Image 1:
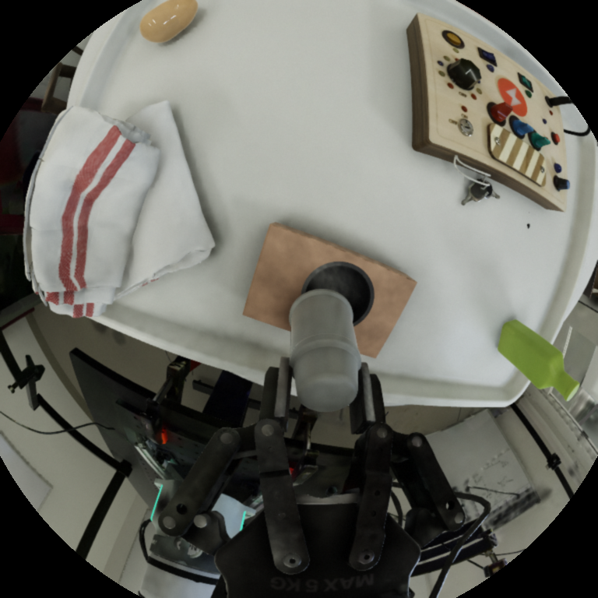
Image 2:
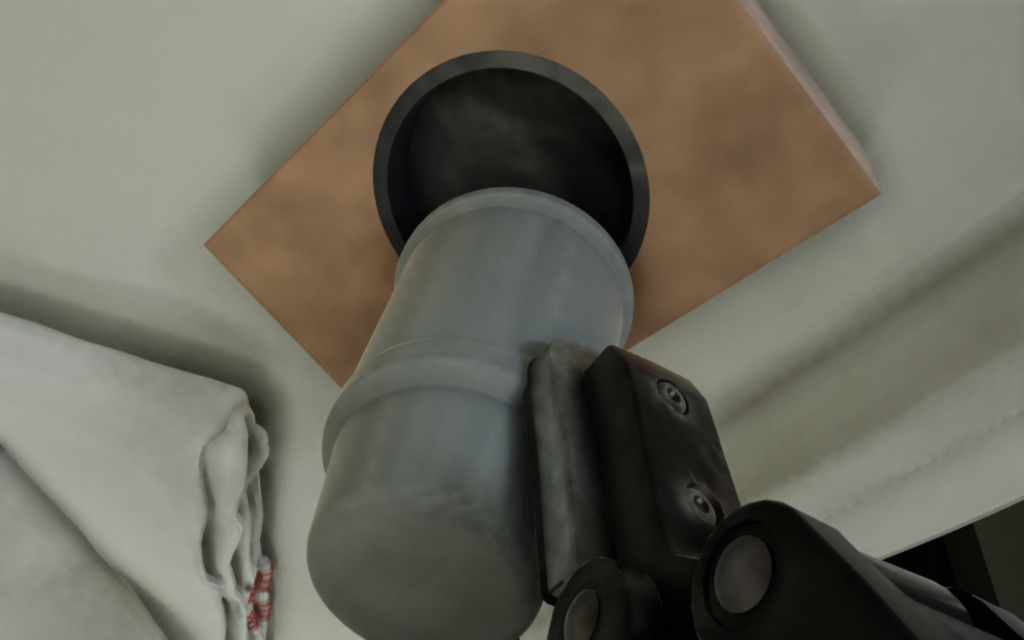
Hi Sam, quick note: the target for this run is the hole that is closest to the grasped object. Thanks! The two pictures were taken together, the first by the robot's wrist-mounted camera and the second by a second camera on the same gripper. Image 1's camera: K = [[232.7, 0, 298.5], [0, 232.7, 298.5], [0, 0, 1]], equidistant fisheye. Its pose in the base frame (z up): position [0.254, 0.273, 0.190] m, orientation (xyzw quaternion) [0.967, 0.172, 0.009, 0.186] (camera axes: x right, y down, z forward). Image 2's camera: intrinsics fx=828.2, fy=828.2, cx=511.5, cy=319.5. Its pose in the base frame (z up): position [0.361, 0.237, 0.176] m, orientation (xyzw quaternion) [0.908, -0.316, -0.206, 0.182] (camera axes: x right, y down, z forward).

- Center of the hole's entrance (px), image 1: (338, 298)
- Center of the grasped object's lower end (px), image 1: (321, 316)
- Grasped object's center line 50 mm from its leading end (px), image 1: (325, 366)
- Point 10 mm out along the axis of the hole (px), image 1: (339, 303)
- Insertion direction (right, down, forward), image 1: [0.05, -0.36, 0.93]
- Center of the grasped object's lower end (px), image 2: (513, 297)
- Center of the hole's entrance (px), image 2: (505, 198)
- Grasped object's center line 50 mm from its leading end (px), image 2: (459, 470)
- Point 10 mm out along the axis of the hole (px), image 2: (491, 216)
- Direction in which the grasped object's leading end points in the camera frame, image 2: [0.15, -0.51, 0.85]
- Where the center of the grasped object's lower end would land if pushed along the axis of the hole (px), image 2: (525, 277)
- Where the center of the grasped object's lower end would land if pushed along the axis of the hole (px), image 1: (320, 311)
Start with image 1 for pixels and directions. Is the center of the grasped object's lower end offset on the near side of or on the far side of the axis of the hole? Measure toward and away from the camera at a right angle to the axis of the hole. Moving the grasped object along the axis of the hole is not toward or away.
Far side
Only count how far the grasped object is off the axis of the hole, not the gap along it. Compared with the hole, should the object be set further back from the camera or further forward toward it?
Further forward
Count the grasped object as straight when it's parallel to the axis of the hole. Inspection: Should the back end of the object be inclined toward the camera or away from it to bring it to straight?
The back end should be inclined 7° toward the camera.
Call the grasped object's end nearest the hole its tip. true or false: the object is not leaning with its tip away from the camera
true
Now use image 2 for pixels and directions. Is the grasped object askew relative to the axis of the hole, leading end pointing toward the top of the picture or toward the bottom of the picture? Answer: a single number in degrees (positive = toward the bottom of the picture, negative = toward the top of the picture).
-2
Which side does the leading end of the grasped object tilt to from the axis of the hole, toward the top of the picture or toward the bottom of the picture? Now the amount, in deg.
Up, 2 degrees
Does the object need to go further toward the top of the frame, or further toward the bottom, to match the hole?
Further toward the top
